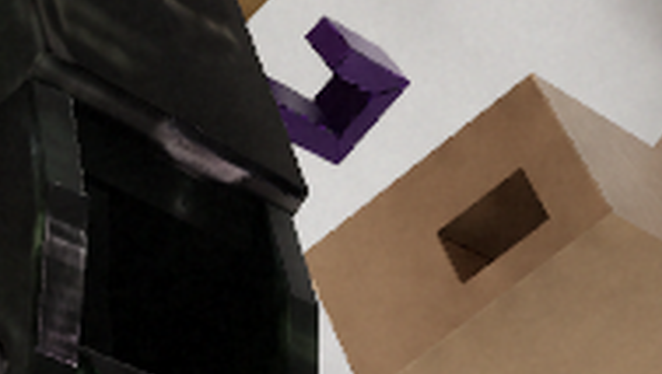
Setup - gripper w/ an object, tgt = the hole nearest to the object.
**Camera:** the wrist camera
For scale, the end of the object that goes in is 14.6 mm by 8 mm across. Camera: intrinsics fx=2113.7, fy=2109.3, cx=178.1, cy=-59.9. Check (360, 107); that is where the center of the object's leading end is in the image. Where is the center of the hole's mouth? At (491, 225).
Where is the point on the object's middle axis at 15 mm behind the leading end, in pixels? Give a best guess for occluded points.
(286, 66)

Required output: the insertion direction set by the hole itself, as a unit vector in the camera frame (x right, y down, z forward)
[0.63, 0.36, 0.69]

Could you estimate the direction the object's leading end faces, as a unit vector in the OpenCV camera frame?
[0.67, 0.39, 0.63]

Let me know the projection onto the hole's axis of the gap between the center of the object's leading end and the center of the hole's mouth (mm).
34.9 mm

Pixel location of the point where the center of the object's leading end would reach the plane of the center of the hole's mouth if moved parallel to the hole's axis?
(503, 184)

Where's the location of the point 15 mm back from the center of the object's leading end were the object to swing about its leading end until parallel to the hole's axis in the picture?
(291, 70)

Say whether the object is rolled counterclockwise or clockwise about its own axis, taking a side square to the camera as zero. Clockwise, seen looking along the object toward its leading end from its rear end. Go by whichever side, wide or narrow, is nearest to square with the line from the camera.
clockwise

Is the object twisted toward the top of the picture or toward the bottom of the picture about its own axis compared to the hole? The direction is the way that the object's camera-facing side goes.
up

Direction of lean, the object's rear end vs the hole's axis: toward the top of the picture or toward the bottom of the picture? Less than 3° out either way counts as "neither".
neither

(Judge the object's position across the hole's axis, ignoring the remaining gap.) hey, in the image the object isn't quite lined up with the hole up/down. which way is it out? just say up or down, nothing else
up

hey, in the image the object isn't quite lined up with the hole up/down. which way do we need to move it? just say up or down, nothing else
down

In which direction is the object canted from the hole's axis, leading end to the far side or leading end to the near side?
near side

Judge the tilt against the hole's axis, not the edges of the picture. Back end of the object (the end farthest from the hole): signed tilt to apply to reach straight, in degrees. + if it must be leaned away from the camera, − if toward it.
-4.4°
